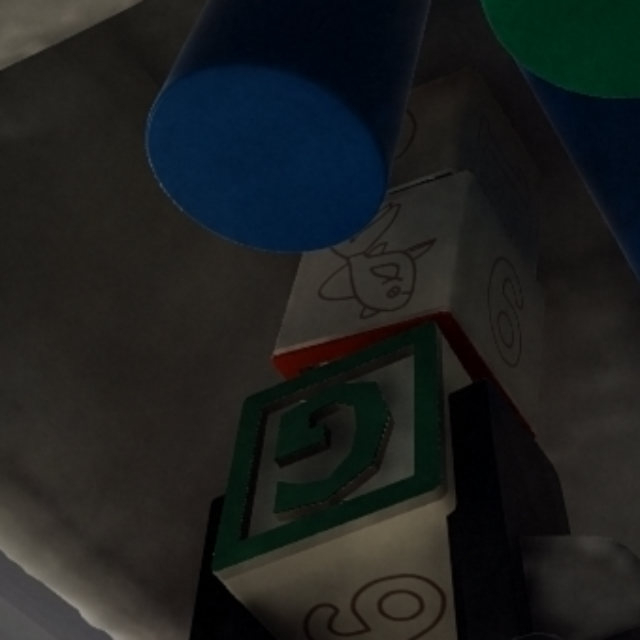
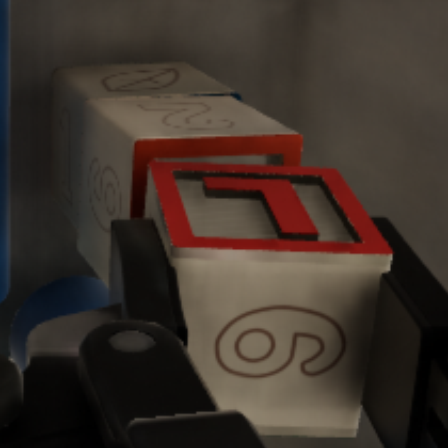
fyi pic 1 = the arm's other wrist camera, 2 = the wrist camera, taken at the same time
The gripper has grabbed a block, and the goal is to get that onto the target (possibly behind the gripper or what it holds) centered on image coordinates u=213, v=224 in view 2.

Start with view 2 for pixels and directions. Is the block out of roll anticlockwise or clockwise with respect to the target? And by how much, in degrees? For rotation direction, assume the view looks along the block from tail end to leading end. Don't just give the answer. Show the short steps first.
Across its leading end, its midline runs from (140, 245) to (321, 251)
Matched to the target, that would run from (140, 245) to (321, 251)
So it's rolled about 0°
=> 0°
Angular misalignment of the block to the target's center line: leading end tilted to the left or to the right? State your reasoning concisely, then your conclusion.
Leading end at (231, 248)
20 mm back along its center line: (254, 311)
If it were straight, that would be at (285, 297)
The difference has a component of 28.3 px to the left
At about 6.49 px/mm, that's 28.3 / 6.49 = 4.4 mm
Its tail end leans asin(4.4 / 20) = 13° that way, so its leading end points to the right
=> Right
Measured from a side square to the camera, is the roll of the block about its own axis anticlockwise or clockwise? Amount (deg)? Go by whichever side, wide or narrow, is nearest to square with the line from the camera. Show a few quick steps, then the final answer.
Across its leading end, its midline runs from (140, 245) to (321, 251)
Square to the camera, that would run from (145, 279) to (319, 217)
So it's rolled about 24° clockwise
=> 24° clockwise
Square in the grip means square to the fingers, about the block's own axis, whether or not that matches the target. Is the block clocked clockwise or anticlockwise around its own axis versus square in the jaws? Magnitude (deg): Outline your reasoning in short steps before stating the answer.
Across its leading end, its midline runs from (140, 245) to (321, 251)
Square in the fingers, that would run from (140, 249) to (322, 248)
So it's rolled about 3° clockwise
=> 3° clockwise
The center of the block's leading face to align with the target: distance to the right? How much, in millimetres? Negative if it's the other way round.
-0.5
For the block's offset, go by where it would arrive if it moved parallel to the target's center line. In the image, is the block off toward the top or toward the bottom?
Bottom
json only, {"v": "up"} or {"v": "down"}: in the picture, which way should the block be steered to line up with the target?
{"v": "up"}
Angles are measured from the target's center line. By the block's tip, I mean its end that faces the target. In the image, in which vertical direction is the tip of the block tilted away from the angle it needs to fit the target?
Up
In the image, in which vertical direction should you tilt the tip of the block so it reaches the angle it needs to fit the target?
Down
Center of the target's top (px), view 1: (405, 401)
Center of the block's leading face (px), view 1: (389, 432)
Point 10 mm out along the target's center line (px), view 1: (395, 459)
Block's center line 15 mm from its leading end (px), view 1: (387, 513)
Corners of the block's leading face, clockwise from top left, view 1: (243, 398), (435, 318), (527, 464), (348, 531)
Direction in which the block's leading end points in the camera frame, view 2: [-0.01, -0.42, 0.91]
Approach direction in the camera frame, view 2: [-0.23, -0.32, 0.92]
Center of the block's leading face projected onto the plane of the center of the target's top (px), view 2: (215, 234)
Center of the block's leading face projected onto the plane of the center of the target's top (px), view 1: (396, 394)
